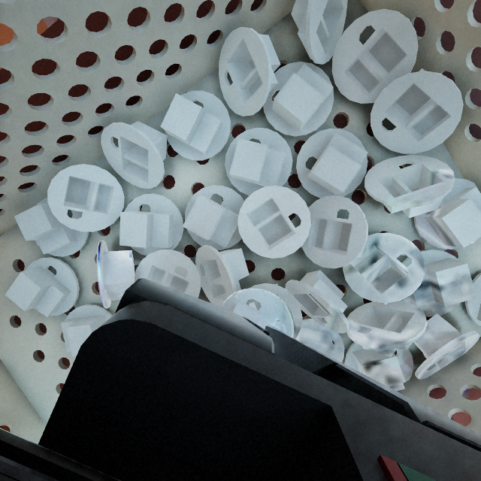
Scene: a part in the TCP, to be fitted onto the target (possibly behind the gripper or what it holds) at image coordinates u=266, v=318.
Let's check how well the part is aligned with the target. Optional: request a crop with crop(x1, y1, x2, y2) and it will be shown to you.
crop(180, 260, 360, 440)
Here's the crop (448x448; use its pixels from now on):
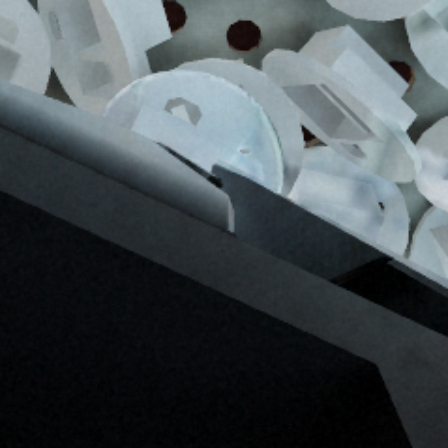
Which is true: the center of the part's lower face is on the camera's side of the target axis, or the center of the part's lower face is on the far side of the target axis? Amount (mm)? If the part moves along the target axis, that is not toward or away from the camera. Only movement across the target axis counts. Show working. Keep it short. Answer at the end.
Leading end at (185, 158), target at (215, 145)
Gap along the axis ≈ 12.1 mm
Pushed straight on, it lands at (188, 132)
Its miss has a component of 10.7 px towards the camera
Scale that way ≈ 5.02 px/mm
Offset = 10.7 / 5.02 = 2.1 mm
Final answer: Camera's side, 2.1 mm
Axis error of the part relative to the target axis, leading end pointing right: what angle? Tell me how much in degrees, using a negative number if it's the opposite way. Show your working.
Leading end at (185, 158)
10 mm back along its center line: (181, 187)
If it were straight, that would be at (182, 183)
The difference has a component of 1.0 px left
At about 6.25 px/mm, that's 1.0 / 6.25 = 0.2 mm
Its rear end leans asin(0.2 / 10) = 1° that way, so its leading end points right
Final answer: 1
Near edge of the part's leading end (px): (190, 67)
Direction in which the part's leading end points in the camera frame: [0.12, -0.18, 0.98]
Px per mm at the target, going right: 5.3
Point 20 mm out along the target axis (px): (215, 193)
